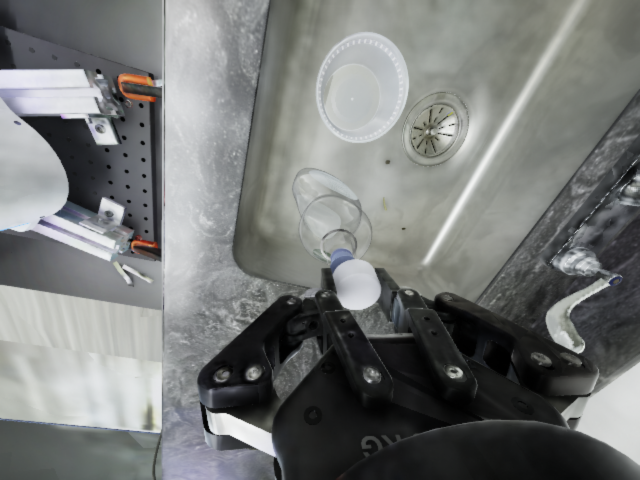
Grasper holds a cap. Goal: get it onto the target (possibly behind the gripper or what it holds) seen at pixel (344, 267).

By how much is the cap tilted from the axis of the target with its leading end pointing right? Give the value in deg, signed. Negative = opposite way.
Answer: 0
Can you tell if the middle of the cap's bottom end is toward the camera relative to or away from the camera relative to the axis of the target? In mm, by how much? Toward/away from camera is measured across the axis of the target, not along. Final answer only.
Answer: away, 9.2 mm
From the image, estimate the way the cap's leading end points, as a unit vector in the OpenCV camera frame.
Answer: [-0.05, -0.46, 0.89]
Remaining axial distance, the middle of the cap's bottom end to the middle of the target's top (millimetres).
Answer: 1.7 mm
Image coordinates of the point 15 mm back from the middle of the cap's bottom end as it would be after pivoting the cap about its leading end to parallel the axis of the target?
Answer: (357, 290)
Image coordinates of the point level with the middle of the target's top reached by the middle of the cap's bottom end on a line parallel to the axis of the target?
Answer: (353, 276)
